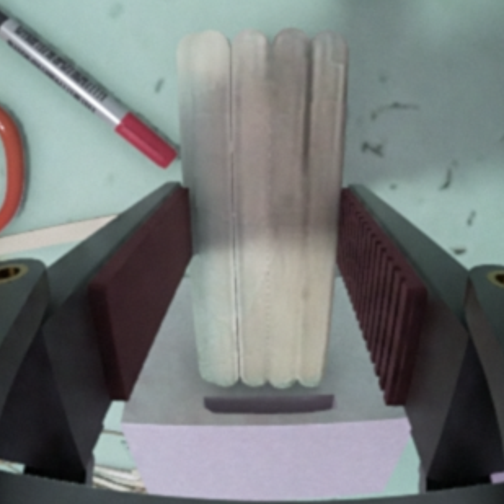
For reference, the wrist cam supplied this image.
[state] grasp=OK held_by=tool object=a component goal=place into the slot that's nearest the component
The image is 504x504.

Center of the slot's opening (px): x=270, y=405
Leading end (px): x=262, y=383
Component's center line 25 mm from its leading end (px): x=262, y=326
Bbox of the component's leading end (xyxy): [206, 378, 319, 388]
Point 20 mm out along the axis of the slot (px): x=272, y=366
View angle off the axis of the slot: 37.7 degrees
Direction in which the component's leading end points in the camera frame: [-0.01, 0.89, 0.46]
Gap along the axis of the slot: 3.2 mm
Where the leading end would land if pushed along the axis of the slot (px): x=262, y=389
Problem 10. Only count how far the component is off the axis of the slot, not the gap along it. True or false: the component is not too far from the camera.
False
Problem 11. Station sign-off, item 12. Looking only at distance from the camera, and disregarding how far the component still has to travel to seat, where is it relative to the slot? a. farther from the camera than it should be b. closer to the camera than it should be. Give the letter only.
a
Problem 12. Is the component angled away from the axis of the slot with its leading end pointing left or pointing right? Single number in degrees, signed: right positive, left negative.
1.5
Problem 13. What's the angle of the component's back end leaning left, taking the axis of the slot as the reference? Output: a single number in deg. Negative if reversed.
1.5
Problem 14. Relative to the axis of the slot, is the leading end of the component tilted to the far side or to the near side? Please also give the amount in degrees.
7.0 degrees to the near side
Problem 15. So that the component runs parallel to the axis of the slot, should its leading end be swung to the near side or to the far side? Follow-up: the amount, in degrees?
7.0 degrees to the far side
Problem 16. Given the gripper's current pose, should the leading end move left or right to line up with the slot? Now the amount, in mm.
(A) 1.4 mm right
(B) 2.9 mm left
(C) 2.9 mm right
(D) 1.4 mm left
C
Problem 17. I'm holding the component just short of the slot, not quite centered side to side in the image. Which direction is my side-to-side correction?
Rightward.
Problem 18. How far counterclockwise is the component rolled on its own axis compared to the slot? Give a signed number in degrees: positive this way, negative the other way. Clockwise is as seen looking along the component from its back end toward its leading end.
-3.3
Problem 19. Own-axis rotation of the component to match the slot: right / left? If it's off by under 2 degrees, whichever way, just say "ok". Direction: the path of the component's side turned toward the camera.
Right
